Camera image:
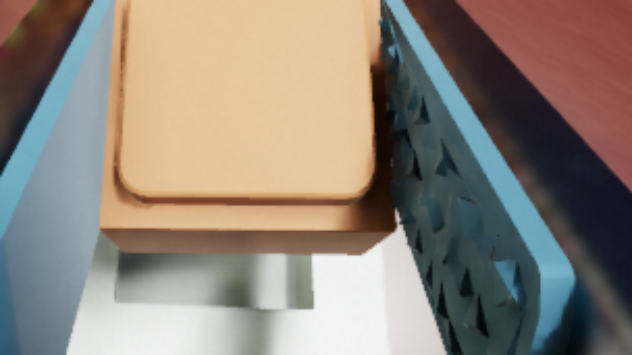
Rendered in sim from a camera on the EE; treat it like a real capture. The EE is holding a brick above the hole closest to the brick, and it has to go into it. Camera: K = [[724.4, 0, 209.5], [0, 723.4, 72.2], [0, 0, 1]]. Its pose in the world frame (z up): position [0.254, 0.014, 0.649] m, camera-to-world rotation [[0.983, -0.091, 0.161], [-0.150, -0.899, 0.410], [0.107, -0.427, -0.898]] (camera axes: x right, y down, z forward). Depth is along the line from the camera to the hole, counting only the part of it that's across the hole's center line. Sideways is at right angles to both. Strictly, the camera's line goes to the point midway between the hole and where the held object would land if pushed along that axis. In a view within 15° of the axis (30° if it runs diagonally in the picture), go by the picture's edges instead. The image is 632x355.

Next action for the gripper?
Swing the brick's top 5° to the right and 7° away from the viewer, pivoting on its leading end. Then guide it straight in.

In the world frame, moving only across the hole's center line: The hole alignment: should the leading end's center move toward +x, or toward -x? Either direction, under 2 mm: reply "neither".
neither

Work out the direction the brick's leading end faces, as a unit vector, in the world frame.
[0.14, 0.05, -0.99]

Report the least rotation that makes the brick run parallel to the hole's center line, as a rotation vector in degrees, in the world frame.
[-3, 8, 0]

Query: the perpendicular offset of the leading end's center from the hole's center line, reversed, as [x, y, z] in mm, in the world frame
[0.7, -0.3, 0.0]

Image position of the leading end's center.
(242, 136)

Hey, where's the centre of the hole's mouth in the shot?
(216, 207)

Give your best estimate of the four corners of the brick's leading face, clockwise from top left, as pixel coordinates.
(133, 30), (352, 31), (366, 255), (120, 252)

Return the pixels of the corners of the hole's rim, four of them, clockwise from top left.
(127, 113), (307, 124), (314, 310), (113, 302)

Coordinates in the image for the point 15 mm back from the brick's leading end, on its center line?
(244, 100)

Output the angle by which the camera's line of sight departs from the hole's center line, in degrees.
16°

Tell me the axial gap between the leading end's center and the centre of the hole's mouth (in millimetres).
36.9 mm

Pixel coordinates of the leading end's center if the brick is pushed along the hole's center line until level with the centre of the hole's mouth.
(212, 206)

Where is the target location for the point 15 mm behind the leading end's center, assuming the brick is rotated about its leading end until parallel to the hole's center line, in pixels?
(261, 91)
